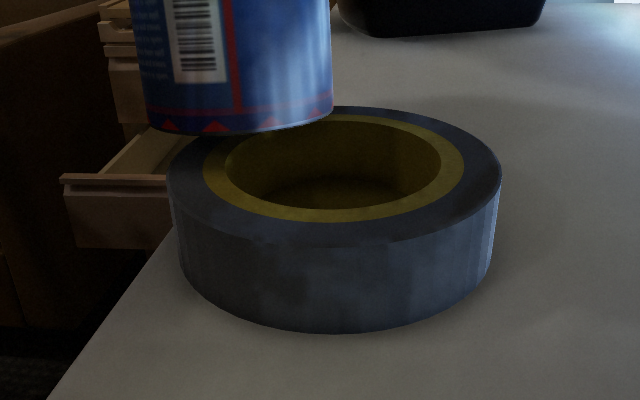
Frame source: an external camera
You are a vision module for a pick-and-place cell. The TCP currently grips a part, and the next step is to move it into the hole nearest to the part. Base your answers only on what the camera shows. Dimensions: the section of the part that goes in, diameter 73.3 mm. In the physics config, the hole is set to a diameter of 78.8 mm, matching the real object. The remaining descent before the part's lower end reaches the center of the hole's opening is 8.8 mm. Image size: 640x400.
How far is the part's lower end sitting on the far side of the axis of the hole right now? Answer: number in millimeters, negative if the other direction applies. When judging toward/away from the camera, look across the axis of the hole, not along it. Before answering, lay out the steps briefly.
Lower end at (242, 114), hole at (332, 157)
Gap along the axis ≈ 8.8 mm
Pushed straight in, it lands at (244, 135)
Its miss has a component of 27.2 px away from the camera
Scale that way ≈ 0.99 px/mm
Offset = 27.2 / 0.99 = 27.5 mm
Answer: 27.5
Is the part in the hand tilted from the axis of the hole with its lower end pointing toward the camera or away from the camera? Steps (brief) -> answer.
Lower end at (242, 114)
30 mm back along its center line: (234, 37)
If it were straight, that would be at (235, 38)
The difference has a component of 2.4 px away from the camera
At about 0.59 px/mm, that's 2.4 / 0.59 = 4.1 mm
Its tail end leans asin(4.1 / 30) = 8° that way, so its lower end points toward the camera
Answer: Toward
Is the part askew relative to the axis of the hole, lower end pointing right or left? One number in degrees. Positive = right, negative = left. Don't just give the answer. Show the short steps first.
Lower end at (242, 114)
30 mm back along its center line: (234, 37)
If it were straight, that would be at (235, 38)
The difference has a component of 1.4 px left
At about 2.65 px/mm, that's 1.4 / 2.65 = 0.5 mm
Its tail end leans asin(0.5 / 30) = 1° that way, so its lower end points right
Answer: 1
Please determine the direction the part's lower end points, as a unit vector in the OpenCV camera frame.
[0.05, 0.94, 0.35]
